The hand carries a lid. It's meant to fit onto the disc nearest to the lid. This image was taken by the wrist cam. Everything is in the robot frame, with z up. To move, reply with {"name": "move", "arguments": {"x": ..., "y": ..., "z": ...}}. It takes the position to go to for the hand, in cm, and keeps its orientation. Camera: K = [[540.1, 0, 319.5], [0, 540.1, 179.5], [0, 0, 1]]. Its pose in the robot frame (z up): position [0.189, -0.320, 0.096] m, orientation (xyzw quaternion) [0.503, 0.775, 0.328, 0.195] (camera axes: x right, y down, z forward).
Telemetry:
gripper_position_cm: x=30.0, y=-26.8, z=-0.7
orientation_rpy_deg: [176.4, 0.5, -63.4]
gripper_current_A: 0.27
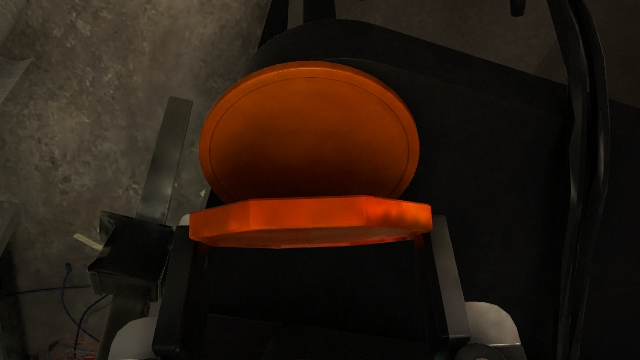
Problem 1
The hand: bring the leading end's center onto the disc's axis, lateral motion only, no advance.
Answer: {"name": "move", "arguments": {"x": 29.6, "y": -27.0, "z": -0.7}}
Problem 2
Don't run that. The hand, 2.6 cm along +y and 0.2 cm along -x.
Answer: {"name": "move", "arguments": {"x": 29.8, "y": -24.2, "z": -0.7}}
